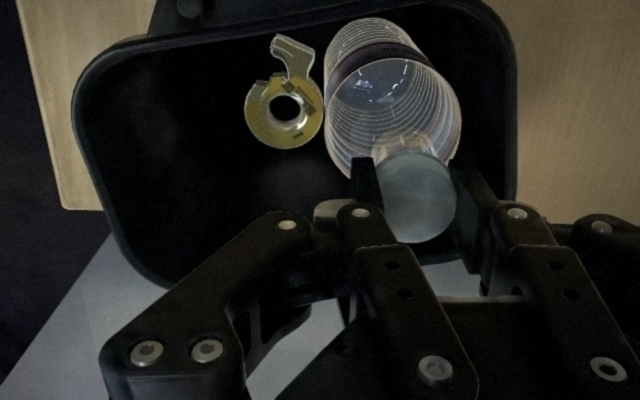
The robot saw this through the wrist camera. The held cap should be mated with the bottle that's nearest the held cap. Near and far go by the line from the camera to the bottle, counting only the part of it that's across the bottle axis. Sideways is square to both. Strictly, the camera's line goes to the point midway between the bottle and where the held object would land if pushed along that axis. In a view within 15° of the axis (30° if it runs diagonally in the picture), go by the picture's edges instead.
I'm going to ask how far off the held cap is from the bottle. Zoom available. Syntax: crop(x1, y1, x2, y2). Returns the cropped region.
crop(320, 110, 480, 270)
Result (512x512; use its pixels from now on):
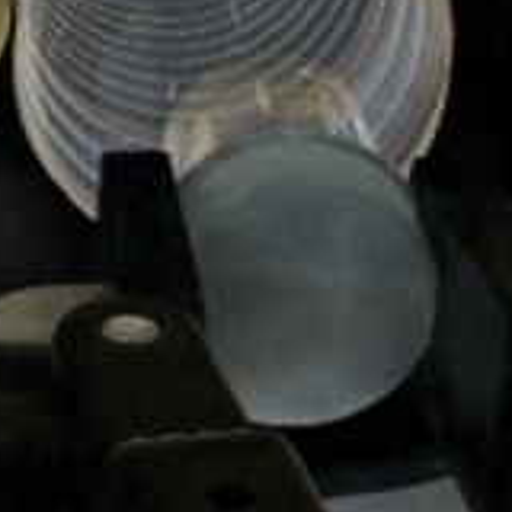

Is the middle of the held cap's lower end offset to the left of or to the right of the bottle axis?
left

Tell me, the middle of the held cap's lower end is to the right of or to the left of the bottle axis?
left

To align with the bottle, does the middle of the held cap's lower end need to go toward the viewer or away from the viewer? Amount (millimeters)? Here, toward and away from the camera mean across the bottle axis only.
6 mm away

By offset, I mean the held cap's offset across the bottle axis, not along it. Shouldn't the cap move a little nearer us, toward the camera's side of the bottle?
No

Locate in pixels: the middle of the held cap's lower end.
(284, 257)

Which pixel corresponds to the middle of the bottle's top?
(278, 190)

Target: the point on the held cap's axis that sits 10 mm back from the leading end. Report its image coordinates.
(299, 303)

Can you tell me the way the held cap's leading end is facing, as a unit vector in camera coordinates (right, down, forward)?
[0.00, -0.47, 0.88]
